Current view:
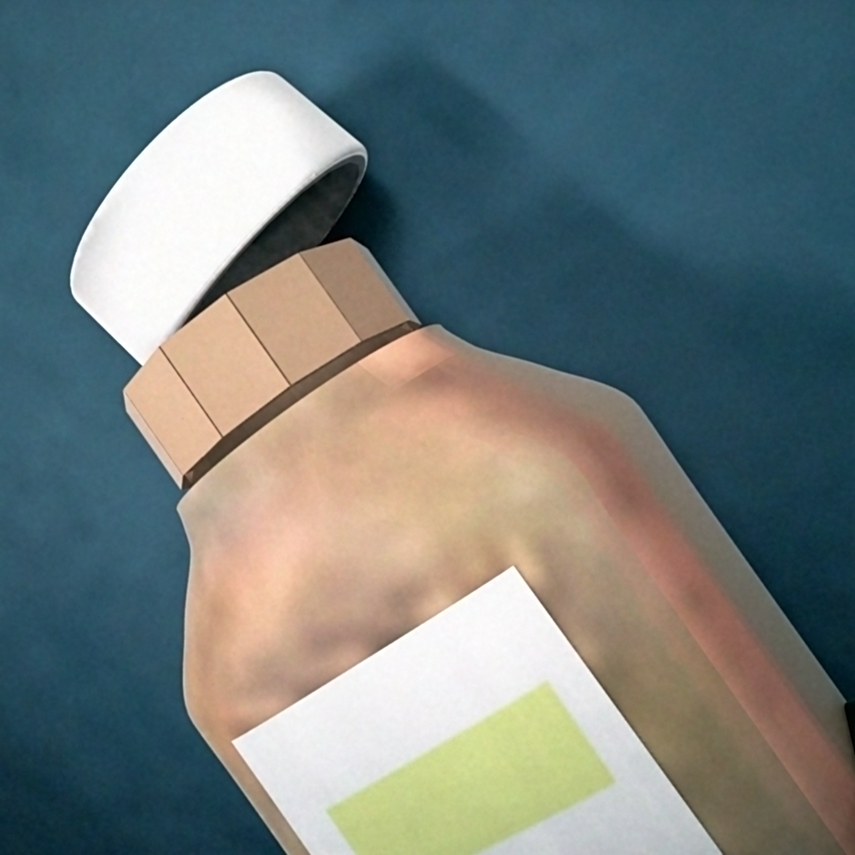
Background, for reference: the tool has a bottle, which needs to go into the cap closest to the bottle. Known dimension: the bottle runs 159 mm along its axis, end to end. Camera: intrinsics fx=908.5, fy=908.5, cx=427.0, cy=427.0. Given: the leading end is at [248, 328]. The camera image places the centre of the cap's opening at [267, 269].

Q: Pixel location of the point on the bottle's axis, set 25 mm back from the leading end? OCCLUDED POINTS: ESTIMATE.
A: [365, 493]
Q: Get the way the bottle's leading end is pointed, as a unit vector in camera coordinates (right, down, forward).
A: [-0.58, -0.81, 0.04]
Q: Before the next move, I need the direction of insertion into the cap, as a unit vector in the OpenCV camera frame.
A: [-0.74, -0.67, -0.06]
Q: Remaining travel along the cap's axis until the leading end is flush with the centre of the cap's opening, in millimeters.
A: 5.2 mm
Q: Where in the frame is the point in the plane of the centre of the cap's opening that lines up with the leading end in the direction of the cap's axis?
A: [217, 300]
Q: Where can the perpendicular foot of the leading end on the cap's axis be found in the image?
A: [296, 295]
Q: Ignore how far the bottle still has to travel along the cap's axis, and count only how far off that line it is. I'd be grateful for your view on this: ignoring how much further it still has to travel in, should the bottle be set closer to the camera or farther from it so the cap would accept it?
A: farther
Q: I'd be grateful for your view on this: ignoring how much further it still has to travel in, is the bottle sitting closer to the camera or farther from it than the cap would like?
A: closer
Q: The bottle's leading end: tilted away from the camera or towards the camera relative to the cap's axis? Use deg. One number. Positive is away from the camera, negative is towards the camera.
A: 6
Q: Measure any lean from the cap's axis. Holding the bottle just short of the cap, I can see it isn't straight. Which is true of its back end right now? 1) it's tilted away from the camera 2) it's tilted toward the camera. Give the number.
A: 2
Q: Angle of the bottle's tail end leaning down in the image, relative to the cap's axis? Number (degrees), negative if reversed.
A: 12
